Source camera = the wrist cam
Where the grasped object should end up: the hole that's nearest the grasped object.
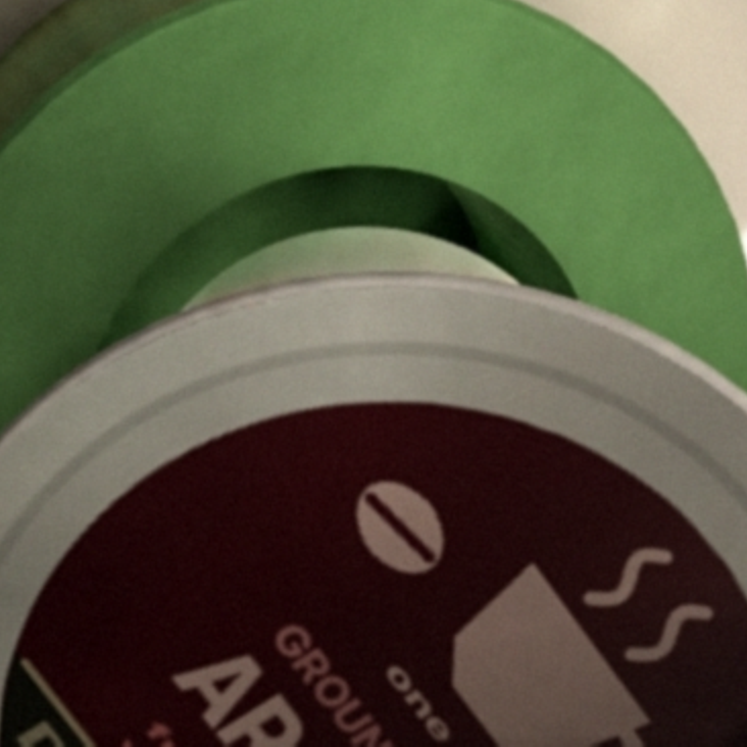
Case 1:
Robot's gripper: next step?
Swing the grasped object's back end 13° to the right, pivoting on its leading end. Then push it straight in.
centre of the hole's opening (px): (347, 426)
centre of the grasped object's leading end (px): (361, 445)
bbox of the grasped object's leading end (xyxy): [136, 224, 591, 650]
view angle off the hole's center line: 26°
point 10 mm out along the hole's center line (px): (381, 476)
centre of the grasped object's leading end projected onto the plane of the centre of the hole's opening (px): (348, 427)
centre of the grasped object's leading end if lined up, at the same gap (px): (359, 444)
